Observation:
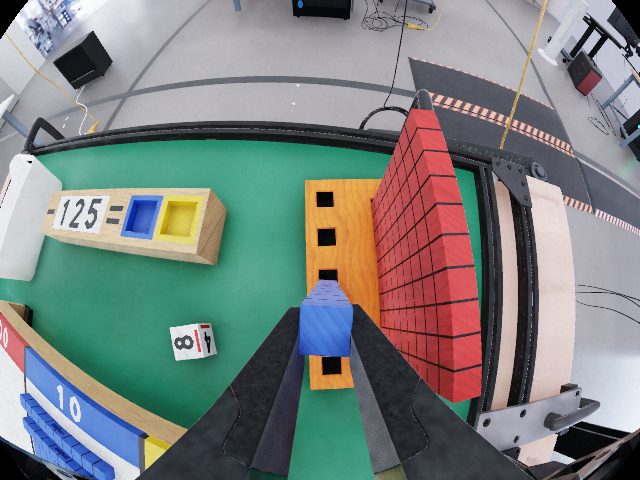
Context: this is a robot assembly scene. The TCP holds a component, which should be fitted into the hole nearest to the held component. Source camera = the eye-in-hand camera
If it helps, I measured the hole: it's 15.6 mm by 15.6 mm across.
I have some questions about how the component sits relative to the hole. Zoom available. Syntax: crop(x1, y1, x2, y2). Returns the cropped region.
crop(290, 240, 390, 340)
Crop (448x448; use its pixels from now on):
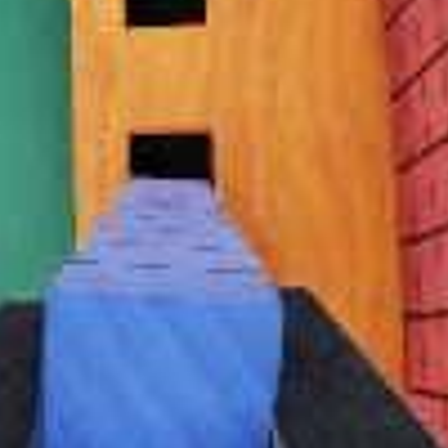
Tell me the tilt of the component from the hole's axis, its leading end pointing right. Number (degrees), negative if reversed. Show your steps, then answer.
Leading end at x=167, y=218
50 mm back along its center line: x=166, y=248
If it were straight, that would be at x=178, y=181
The difference has a component of 12.6 px left
At about 7.37 px/mm, that's 12.6 / 7.37 = 1.7 mm
Its upper end leans asin(1.7 / 50) = 2° that way, so its leading end points right
Answer: 2
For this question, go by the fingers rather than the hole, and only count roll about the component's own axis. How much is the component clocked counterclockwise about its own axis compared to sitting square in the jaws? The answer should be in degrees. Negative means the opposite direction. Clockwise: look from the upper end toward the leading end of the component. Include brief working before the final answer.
Across its leading end, its midline runs from x=128, y=216 to x=206, y=220
Square in the fingers, that would run from x=128, y=220 to x=206, y=216
So it's rolled about 6° clockwise
Answer: -6
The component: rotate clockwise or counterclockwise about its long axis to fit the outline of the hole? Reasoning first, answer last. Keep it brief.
Across its leading end, its midline runs from x=128, y=216 to x=206, y=220
Matched to the hole, that would run from x=128, y=219 to x=207, y=217
So it's rolled about 5° clockwise
Answer: Counterclockwise
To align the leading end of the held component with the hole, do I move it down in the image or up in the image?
Up
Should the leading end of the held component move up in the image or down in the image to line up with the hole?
Up
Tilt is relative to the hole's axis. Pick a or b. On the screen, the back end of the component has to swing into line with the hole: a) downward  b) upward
b
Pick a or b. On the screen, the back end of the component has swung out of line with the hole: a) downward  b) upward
a
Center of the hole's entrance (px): x=172, y=173
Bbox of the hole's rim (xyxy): [126, 128, 219, 219]
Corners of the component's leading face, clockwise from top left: x=130, y=177, x=209, y=181, x=204, y=259, x=126, y=255
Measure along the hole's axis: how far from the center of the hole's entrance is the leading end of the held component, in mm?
Hard to tell when looking along the axis: roughly 0 to 21 mm. A look from the side would settle it.
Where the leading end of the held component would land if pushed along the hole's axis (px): x=166, y=221
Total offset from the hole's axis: 8.9 mm
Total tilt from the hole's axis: 11°
